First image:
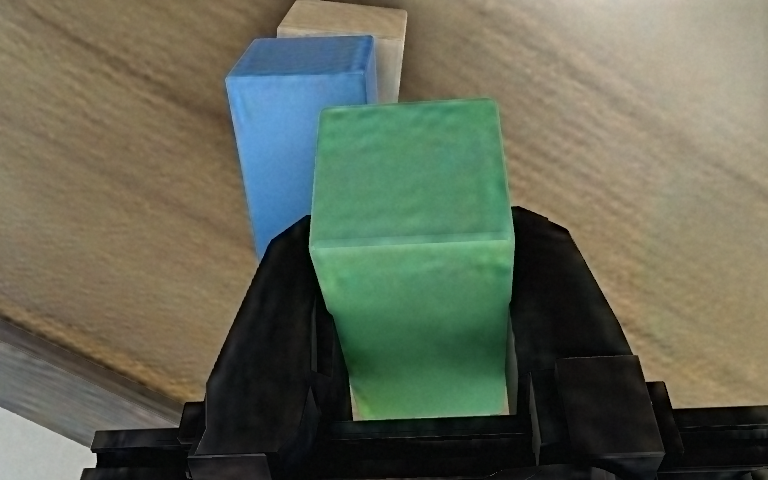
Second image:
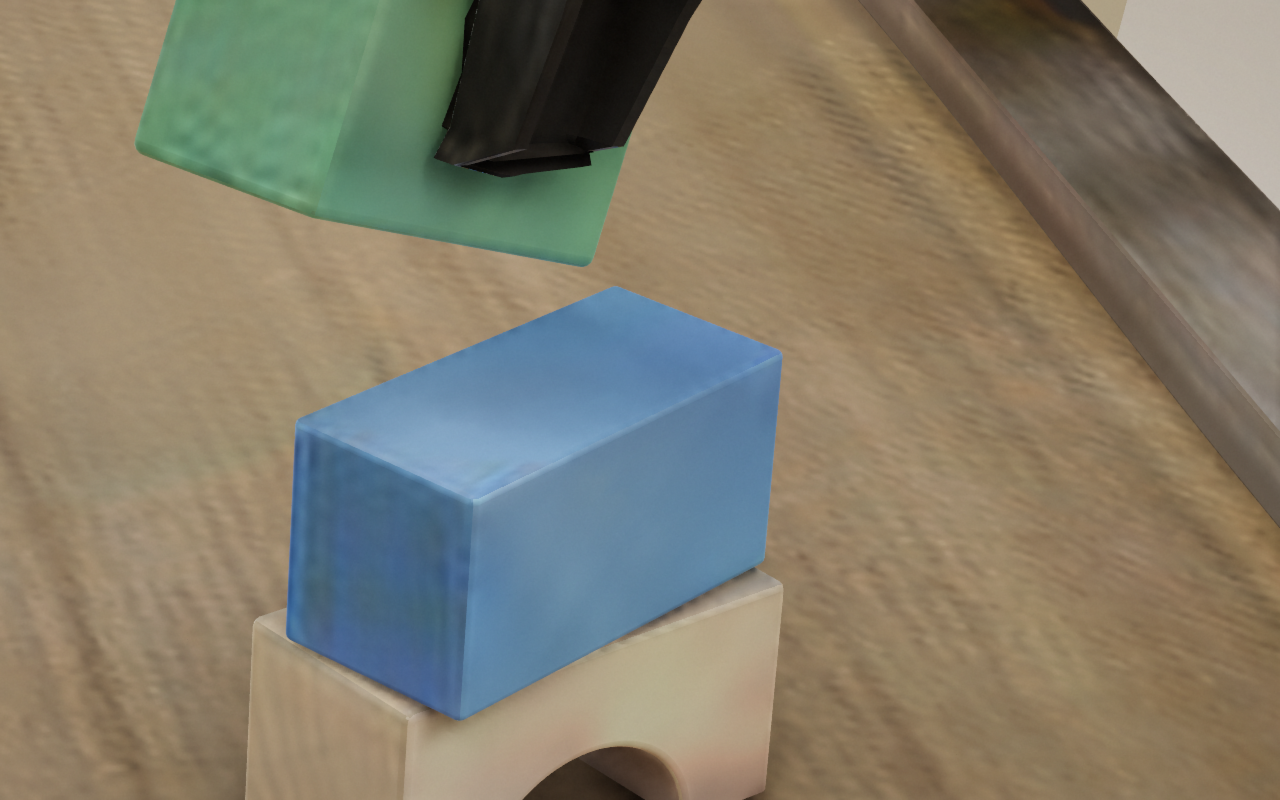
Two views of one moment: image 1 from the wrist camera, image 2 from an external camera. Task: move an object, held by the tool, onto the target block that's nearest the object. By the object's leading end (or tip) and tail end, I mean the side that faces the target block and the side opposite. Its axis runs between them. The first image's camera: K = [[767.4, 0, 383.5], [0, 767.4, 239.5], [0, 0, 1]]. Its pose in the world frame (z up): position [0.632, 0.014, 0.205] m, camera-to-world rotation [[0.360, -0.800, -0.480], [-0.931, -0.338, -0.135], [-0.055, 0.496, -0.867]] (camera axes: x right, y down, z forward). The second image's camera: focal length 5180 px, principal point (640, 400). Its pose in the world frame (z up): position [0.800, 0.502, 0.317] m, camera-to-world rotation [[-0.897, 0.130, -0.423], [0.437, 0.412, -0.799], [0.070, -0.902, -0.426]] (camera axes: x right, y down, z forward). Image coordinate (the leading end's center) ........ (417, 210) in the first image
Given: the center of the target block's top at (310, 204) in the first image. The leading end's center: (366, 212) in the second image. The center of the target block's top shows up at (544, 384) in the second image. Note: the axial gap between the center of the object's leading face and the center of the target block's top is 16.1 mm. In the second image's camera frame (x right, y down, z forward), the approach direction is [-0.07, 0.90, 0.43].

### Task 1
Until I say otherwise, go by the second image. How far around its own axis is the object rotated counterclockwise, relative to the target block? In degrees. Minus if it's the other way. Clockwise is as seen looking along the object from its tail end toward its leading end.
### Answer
1

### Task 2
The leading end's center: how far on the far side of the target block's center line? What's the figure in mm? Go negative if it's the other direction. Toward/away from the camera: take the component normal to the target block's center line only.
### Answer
10.4

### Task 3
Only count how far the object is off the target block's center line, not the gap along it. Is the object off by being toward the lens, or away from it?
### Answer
Away from the lens, 10.4 mm.

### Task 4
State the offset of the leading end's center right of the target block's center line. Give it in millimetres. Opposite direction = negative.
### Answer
-22.2

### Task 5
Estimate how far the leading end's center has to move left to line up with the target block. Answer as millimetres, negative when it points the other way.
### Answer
-22.2

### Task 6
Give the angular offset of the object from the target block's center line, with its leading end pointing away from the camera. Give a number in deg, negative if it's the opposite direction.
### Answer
-19

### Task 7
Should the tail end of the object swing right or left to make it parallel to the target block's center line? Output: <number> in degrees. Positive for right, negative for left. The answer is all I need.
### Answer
-13

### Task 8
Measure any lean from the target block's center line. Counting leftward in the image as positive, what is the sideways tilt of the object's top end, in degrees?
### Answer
-13°
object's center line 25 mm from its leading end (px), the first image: (421, 323)
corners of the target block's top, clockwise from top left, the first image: (222, 76), (364, 69), (385, 314), (266, 317)
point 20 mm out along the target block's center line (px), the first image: (296, 252)
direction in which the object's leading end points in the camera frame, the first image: [0.00, -0.79, 0.61]
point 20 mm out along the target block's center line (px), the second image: (555, 228)
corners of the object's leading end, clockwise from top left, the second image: (122, 149), (412, 205), (597, 272), (314, 220)
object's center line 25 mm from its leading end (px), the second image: (427, 9)
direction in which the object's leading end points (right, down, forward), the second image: [-0.29, 0.95, 0.10]
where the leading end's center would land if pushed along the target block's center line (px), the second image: (359, 335)
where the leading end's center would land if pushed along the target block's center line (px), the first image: (419, 175)
